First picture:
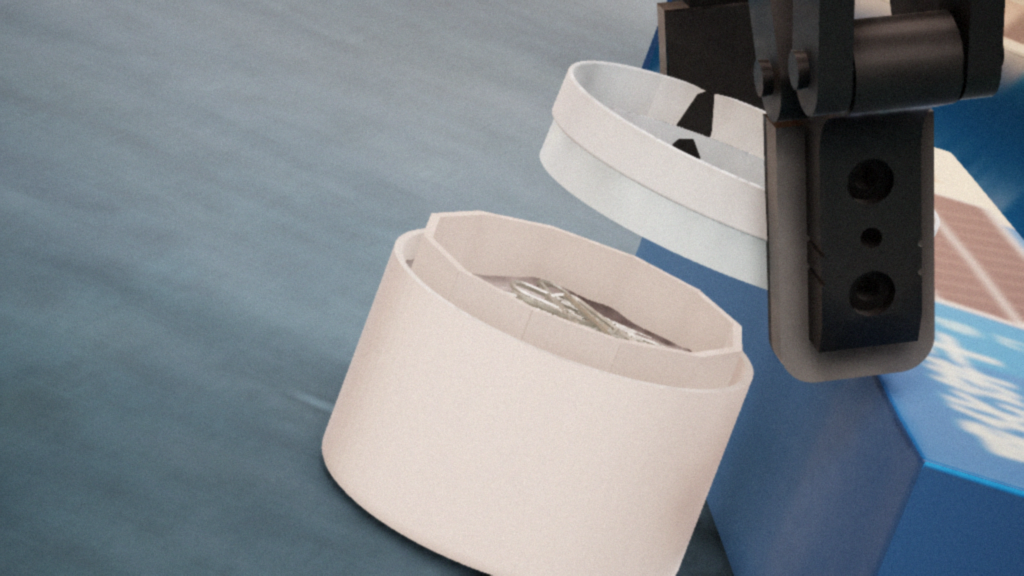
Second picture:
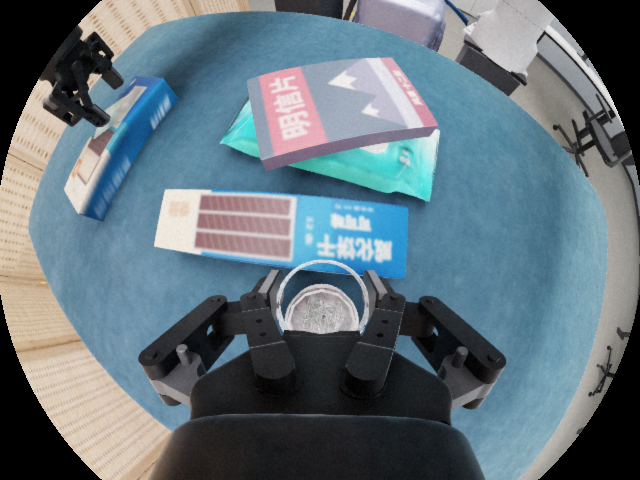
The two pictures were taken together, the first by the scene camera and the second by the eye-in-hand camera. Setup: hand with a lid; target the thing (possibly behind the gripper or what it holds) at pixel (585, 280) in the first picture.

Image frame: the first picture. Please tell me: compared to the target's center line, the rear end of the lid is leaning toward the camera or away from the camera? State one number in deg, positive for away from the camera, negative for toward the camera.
1
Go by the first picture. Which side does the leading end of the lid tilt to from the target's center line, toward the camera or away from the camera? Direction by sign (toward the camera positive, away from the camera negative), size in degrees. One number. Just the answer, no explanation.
1
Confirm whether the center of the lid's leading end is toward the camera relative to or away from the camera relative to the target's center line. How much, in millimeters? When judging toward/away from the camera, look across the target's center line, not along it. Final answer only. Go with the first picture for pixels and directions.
away, 4.6 mm
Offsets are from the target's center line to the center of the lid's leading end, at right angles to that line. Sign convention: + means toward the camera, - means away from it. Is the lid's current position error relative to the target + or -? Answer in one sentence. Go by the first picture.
The error is -.
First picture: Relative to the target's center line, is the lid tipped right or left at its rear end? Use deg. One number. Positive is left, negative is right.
-2
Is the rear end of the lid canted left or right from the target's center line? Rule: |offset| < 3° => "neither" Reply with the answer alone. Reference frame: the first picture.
neither
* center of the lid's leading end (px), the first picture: (719, 226)
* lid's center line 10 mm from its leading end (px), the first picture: (746, 164)
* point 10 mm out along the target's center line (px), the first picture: (608, 218)
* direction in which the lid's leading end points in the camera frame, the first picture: [-0.37, 0.89, 0.25]
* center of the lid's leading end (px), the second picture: (322, 304)
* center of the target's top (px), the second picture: (321, 323)
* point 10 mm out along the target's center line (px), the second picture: (321, 326)
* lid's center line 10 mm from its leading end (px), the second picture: (322, 306)
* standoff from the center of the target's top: 13.8 mm
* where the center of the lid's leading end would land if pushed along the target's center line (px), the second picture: (322, 302)
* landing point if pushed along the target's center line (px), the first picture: (686, 311)
